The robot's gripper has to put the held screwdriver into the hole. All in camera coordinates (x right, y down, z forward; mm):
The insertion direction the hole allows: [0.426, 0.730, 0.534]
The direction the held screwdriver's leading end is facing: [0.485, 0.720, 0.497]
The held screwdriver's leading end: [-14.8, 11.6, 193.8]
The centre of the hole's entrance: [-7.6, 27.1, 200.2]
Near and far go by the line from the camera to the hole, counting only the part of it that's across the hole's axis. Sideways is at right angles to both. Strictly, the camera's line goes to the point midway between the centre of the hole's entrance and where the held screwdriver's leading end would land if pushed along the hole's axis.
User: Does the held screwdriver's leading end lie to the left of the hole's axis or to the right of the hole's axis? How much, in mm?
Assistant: right, 2.1 mm
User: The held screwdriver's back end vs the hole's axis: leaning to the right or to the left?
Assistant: left
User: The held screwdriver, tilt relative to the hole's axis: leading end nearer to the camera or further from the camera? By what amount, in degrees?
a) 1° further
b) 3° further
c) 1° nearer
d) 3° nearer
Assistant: d
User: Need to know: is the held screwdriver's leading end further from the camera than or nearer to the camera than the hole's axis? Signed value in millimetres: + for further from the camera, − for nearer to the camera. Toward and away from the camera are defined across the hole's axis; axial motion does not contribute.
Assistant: 3.5
